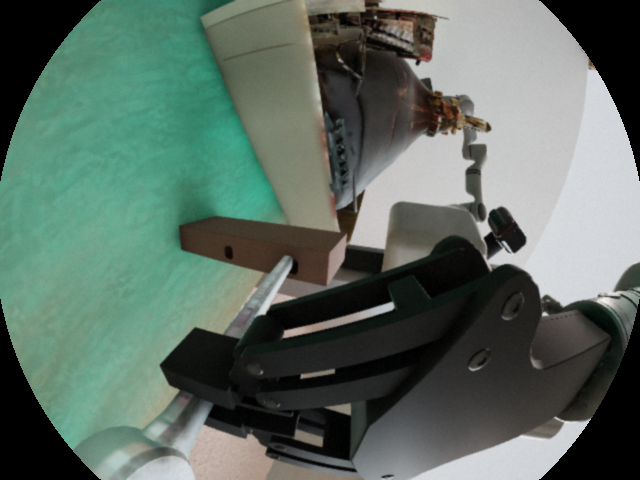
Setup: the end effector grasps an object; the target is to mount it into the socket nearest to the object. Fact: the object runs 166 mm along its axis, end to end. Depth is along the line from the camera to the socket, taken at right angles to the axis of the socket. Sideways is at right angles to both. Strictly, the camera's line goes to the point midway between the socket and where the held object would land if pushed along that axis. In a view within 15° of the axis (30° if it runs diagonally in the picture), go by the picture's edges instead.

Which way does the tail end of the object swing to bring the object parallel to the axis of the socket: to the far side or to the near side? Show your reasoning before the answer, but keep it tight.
Leading end at [287, 261]
50 mm back along its center line: [265, 295]
If it were straight, that would be at [245, 294]
The difference has a component of 12.6 px to the near side
At about 1.39 px/mm, that's 12.6 / 1.39 = 9.1 mm
Its tail end leans asin(9.1 / 50) = 10° that way, so its leading end points to the far side
Answer: Far side
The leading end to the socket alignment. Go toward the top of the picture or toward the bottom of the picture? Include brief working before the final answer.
Leading end at [287, 261], socket at [292, 266]
Gap along the axis ≈ 3.8 mm
Pushed straight in, it lands at [290, 259]
Its miss has a component of 6.4 px toward the top of the picture
Scale that way ≈ 1.42 px/mm
Offset = 6.4 / 1.42 = 4.5 mm
Answer: Down
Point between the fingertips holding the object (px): [183, 373]
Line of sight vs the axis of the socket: 33 degrees
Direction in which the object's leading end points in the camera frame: [0.09, -0.24, 0.97]
